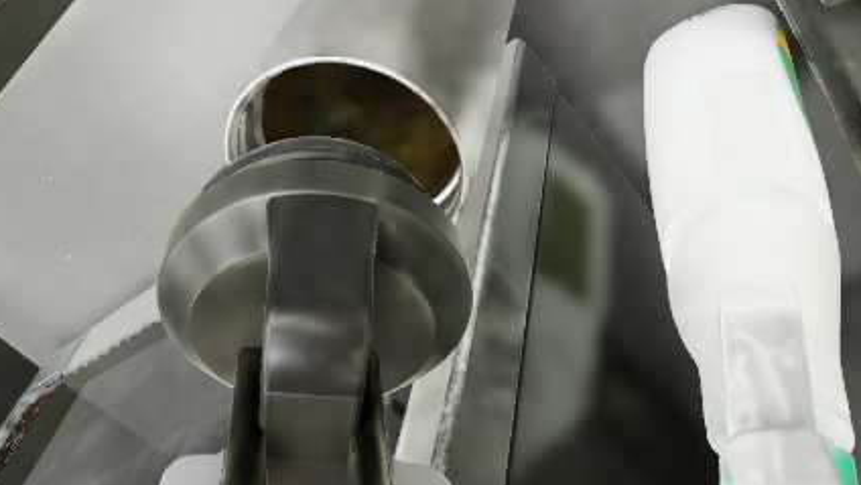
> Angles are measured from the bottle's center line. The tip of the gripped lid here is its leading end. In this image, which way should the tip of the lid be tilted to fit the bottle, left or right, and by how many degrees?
Right, 13.9 degrees
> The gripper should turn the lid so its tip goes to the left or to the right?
So the tip goes to the right.
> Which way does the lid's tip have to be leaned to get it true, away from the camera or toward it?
Toward
